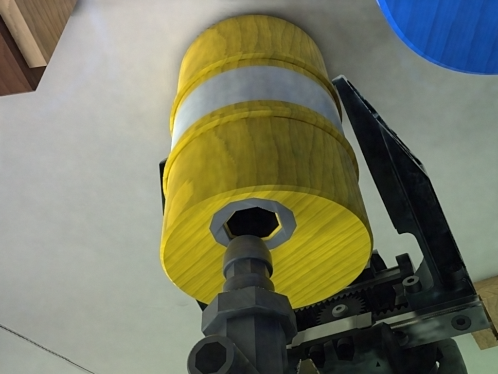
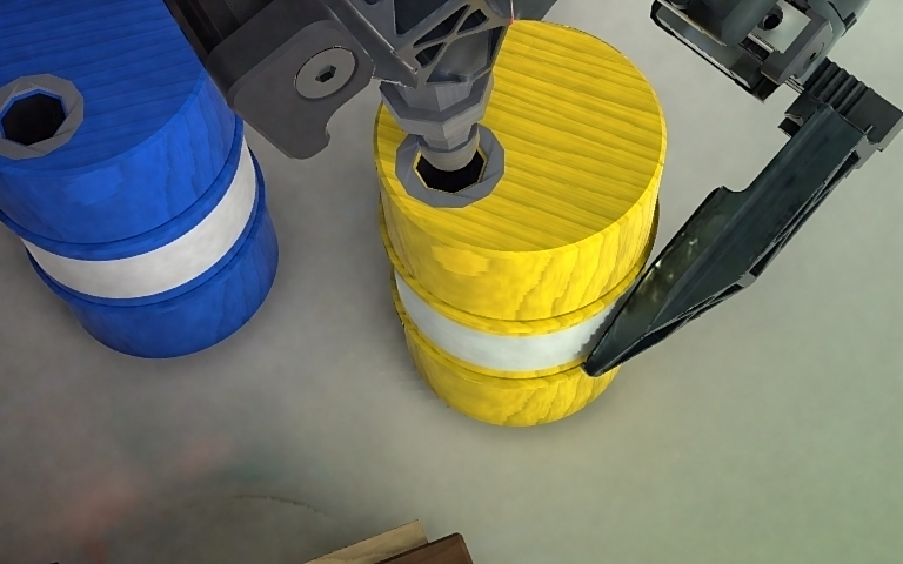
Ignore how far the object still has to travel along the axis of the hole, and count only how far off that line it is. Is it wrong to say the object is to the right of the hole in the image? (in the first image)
Yes
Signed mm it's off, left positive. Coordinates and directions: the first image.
1.8 mm
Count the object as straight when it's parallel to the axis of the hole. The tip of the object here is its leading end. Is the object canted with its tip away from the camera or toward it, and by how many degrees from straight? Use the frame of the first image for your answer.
Tip away from the camera, 4.4°
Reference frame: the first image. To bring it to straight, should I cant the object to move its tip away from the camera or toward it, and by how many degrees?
Tip toward the camera, 4.4°
